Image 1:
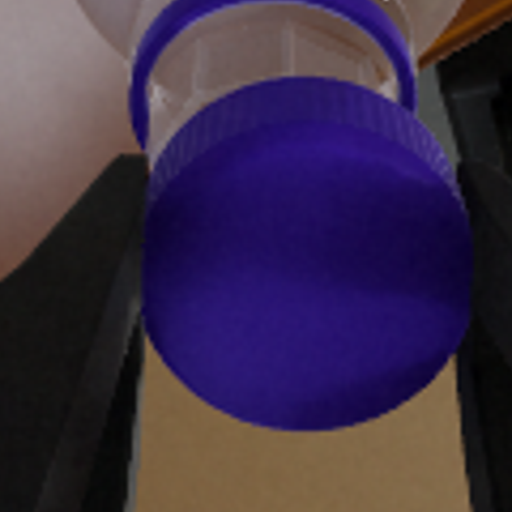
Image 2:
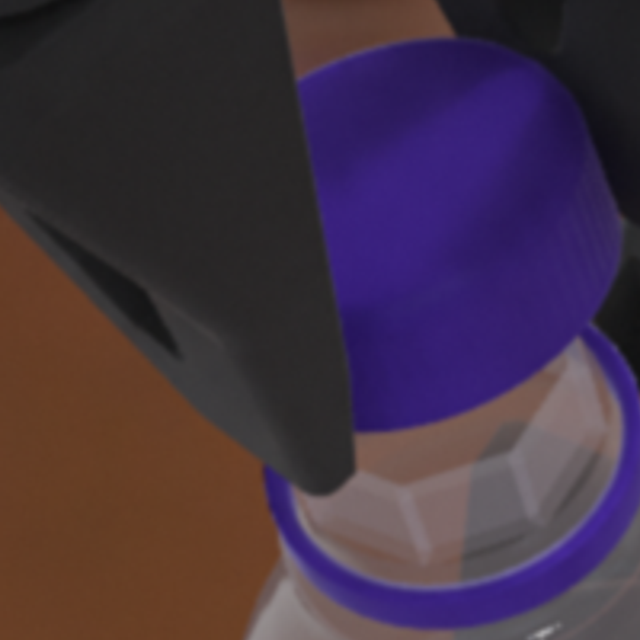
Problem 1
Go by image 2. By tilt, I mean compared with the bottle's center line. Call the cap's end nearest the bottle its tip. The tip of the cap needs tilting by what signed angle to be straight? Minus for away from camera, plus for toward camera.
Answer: -11°

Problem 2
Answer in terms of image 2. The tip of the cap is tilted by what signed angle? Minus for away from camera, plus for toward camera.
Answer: +11°

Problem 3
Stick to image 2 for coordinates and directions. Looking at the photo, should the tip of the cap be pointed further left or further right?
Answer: It should be pointed further left.

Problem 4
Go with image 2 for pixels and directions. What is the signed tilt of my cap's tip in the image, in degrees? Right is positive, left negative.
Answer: 5°

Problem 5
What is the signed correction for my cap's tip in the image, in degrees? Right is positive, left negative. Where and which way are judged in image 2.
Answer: -5°

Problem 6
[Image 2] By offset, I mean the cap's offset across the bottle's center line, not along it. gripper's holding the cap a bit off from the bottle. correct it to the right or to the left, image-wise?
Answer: to the left

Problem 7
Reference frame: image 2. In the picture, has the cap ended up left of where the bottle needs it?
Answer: No

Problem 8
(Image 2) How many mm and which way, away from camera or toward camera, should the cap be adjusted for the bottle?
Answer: 1.3 mm toward the camera.
